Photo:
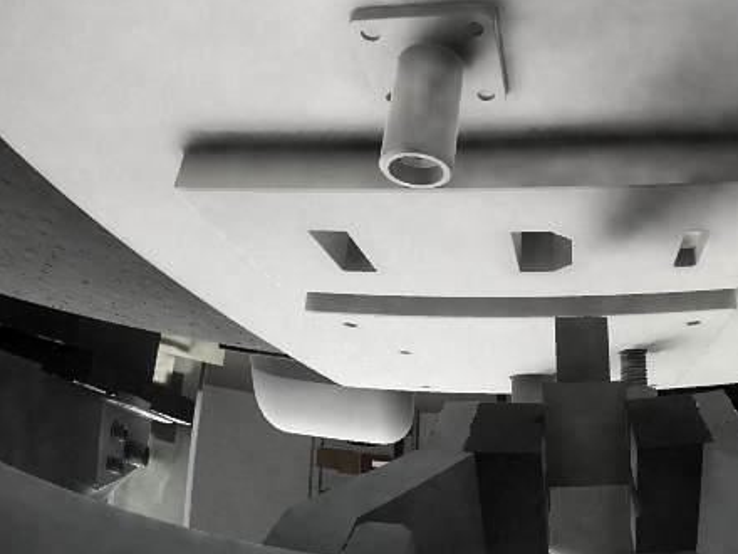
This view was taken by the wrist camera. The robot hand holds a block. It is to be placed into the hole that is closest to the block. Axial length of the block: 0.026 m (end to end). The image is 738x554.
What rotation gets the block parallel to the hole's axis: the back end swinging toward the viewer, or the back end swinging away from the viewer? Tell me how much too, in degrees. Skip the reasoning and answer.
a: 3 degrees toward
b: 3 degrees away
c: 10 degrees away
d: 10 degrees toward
d
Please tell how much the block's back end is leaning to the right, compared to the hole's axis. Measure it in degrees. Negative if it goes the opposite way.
1
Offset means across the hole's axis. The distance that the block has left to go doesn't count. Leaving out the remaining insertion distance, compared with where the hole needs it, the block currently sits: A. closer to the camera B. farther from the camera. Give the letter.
A
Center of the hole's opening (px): (543, 254)
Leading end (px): (580, 322)
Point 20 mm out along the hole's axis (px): (544, 363)
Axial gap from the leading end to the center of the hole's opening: 14 mm
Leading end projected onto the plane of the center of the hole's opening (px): (578, 246)
